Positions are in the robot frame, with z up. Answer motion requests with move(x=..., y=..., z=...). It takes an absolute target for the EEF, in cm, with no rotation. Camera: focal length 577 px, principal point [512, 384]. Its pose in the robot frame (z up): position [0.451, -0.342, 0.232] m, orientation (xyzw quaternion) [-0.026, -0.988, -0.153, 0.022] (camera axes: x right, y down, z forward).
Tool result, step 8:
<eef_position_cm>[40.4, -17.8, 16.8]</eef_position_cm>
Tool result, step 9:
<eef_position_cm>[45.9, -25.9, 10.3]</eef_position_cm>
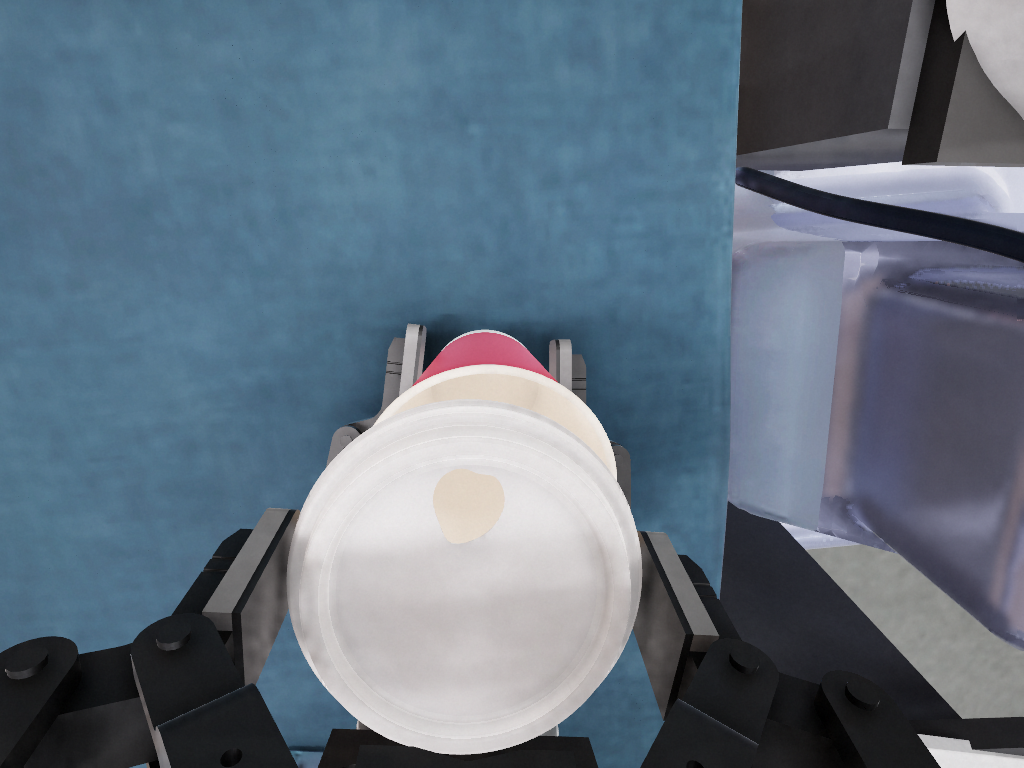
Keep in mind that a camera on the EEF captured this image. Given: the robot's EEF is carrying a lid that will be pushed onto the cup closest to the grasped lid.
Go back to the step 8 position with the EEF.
move(x=40.4, y=-17.8, z=16.8)
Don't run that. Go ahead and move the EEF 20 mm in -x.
move(x=43.9, y=-25.9, z=10.3)
